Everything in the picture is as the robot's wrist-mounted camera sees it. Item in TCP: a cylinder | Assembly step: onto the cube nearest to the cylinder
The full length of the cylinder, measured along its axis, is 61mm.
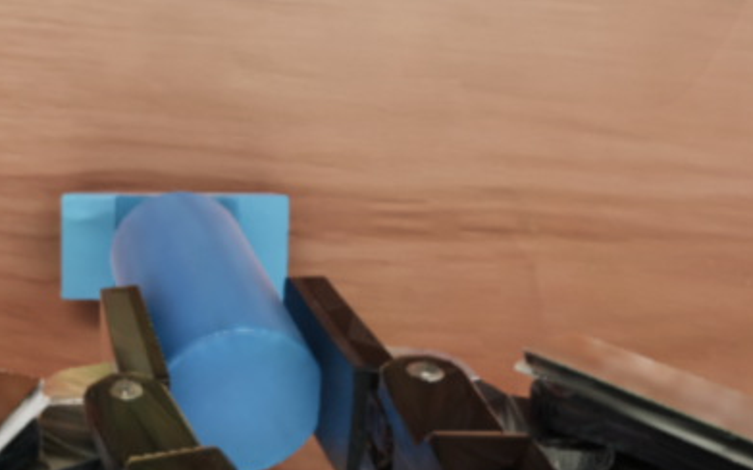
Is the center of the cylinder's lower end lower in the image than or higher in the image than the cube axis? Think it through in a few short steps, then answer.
Leading end at [175, 251], cube at [175, 260]
Gap along the axis ≈ 7.0 mm
Pushed straight on, it lands at [174, 249]
Its miss has a component of 11.0 px toward the top of the picture
Scale that way ≈ 4.26 px/mm
Offset = 11.0 / 4.26 = 2.6 mm
Final answer: higher
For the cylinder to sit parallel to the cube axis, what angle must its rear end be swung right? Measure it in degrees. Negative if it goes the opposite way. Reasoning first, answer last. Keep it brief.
Leading end at [175, 251]
50 mm back along its center line: [222, 370]
If it were straight, that would be at [183, 273]
The difference has a component of 41.1 px right
At about 5.82 px/mm, that's 41.1 / 5.82 = 7.1 mm
Its rear end leans asin(7.1 / 50) = 8° that way, so its leading end points left
Final answer: -8
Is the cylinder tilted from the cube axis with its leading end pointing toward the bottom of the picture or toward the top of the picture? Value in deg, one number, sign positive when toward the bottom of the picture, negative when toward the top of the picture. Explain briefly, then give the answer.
Leading end at [175, 251]
50 mm back along its center line: [222, 370]
If it were straight, that would be at [183, 273]
The difference has a component of 99.6 px toward the bottom of the picture
At about 5.69 px/mm, that's 99.6 / 5.69 = 17.5 mm
Its rear end leans asin(17.5 / 50) = 20° that way, so its leading end points toward the top of the picture
Final answer: -20
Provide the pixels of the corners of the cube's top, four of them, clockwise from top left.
[114, 194], [241, 196], [236, 326], [111, 322]
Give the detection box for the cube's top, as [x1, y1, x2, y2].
[111, 194, 241, 326]
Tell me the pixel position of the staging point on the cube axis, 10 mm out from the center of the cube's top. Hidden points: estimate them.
[176, 264]
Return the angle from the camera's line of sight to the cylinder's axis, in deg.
27 deg
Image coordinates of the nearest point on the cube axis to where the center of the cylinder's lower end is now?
[176, 263]
